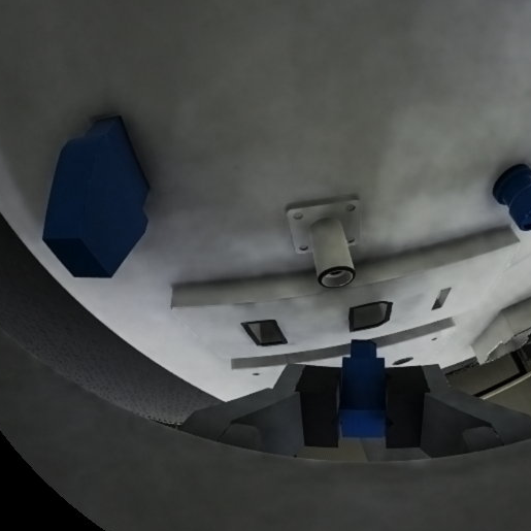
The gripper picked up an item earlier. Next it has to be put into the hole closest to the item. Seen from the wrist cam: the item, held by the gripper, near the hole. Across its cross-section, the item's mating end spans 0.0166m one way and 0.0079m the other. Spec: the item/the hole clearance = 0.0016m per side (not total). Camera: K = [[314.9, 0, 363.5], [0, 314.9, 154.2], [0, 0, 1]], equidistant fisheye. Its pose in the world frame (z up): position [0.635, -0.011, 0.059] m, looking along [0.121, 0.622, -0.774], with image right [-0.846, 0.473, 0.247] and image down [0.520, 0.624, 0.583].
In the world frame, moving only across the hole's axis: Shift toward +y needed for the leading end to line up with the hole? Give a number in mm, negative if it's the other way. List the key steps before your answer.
Move to the right ≈ 5.7 mm, along [-0.92, 0.40, 0.00]
Move away from the viewer ≈ 0.4 mm, along [0.40, 0.92, 0.00]
y: 5.7 × 0.4 + 0.4 × 0.92 = 2.6 mm
=> 2.6
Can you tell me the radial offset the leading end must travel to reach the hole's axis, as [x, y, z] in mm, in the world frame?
[-5.0, 2.6, 0.0]
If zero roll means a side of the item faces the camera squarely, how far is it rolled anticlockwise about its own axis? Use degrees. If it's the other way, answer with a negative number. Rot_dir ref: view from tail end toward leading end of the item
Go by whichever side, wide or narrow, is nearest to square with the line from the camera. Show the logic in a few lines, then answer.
Across its leading end, its midline runs from [351, 354] to [376, 354]
Square to the camera, that would run from [351, 354] to [376, 354]
So it's rolled about 0°
=> 0
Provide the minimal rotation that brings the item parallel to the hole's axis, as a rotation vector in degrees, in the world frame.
[-25, -3, 0]
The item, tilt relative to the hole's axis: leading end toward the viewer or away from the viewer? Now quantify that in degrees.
22° away
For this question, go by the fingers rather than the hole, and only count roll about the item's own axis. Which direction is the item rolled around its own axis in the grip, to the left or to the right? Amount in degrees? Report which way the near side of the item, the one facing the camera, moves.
0°
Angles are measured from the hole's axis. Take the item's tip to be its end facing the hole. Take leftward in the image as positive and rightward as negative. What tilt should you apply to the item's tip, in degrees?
12°
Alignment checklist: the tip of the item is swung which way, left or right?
right
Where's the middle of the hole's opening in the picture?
[370, 317]
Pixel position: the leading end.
[363, 354]
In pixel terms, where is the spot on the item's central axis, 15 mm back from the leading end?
[363, 392]
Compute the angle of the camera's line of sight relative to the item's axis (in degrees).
54
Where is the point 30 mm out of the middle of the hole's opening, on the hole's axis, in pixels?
[395, 396]
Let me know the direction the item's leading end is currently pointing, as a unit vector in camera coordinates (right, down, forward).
[0.01, -0.30, 0.96]
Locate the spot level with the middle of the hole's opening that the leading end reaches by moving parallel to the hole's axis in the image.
[354, 320]
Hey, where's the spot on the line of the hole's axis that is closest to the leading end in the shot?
[380, 350]
